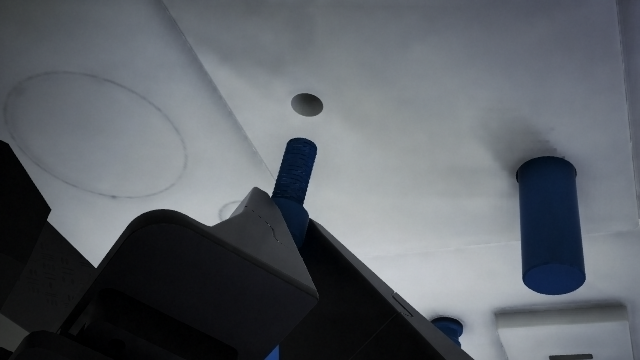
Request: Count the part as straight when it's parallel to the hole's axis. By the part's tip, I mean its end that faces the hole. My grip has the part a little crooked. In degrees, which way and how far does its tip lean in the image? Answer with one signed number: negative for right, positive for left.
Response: -3°
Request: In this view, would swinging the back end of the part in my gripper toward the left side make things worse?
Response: Yes
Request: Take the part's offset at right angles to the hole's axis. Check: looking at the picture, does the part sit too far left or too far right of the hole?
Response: Too far right
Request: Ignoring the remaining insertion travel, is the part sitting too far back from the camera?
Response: No.
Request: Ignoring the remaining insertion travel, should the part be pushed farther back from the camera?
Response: Yes.
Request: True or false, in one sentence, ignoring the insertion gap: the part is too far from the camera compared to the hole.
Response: False, it is not too far from the camera.
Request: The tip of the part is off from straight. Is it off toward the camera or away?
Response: toward
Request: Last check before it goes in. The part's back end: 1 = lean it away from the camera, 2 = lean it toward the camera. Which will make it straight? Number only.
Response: 2
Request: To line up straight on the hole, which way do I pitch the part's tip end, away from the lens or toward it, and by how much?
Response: Away from the lens, 6°
